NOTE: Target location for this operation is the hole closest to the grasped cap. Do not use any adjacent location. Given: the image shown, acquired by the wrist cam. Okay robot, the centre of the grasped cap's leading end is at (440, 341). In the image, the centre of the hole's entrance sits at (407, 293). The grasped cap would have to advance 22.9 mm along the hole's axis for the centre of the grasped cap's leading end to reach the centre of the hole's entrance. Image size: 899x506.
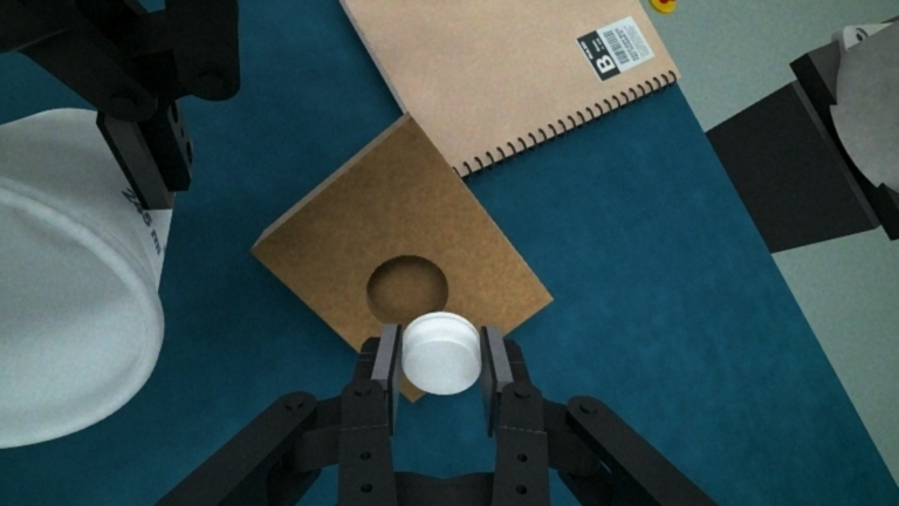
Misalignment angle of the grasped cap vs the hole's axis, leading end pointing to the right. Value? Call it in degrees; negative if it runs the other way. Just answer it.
+8
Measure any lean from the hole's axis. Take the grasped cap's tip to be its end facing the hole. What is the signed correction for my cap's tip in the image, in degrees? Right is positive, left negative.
-8°
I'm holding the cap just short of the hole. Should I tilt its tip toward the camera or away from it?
Away from the camera.
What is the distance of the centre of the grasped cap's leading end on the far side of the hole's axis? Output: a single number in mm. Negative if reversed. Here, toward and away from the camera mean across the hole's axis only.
+12
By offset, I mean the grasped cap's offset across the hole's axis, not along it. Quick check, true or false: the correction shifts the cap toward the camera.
True
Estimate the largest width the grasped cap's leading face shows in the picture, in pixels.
78 px
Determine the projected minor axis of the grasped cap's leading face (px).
60 px
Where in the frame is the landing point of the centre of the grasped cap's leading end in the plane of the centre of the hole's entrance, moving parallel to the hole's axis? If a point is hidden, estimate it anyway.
(434, 313)
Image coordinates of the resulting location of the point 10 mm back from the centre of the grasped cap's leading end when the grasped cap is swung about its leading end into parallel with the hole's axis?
(444, 355)
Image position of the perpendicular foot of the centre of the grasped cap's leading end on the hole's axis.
(411, 319)
